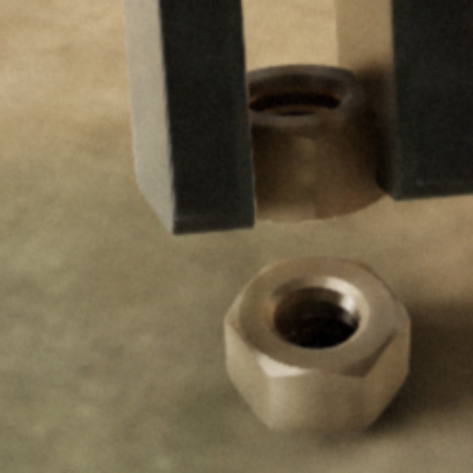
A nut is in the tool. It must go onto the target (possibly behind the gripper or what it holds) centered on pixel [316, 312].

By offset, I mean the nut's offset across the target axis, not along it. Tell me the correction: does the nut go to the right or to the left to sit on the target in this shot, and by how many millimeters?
To the right, 1.6 millimeters

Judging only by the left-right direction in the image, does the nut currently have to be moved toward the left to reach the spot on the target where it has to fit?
No

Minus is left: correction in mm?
1.6 mm

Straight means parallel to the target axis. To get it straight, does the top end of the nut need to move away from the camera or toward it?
Toward

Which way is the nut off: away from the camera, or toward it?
toward

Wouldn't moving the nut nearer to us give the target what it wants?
No
